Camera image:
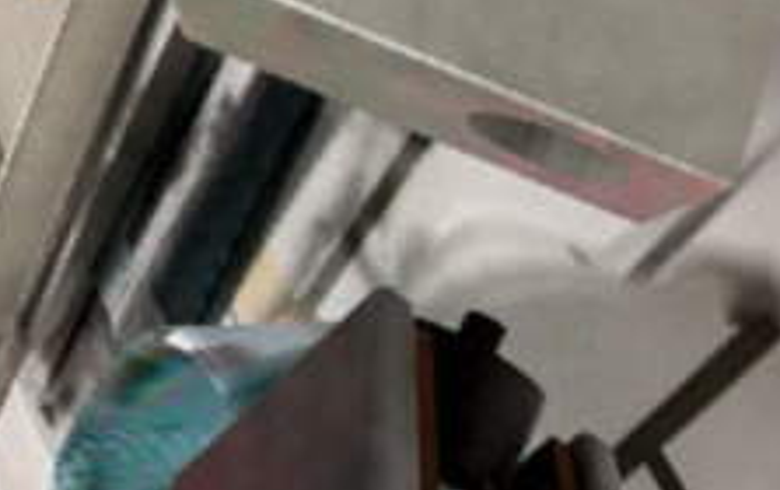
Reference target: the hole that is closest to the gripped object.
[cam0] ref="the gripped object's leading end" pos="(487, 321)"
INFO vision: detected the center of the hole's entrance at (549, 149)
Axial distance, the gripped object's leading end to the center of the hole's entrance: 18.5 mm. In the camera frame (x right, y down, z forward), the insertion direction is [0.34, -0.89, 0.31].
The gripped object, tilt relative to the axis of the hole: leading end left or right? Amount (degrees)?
Right, 6.5°
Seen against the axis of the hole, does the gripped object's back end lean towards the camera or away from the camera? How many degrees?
Towards, 10.3°
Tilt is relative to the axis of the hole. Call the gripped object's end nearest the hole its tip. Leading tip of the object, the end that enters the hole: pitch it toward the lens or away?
Toward the lens
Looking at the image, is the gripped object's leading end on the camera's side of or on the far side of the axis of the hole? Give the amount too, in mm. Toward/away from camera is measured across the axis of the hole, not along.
Camera's side, 8.0 mm
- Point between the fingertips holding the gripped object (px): (396, 467)
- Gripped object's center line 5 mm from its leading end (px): (461, 372)
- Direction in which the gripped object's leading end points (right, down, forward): [0.43, -0.77, 0.47]
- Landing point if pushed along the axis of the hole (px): (558, 133)
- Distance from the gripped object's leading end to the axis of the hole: 8.1 mm
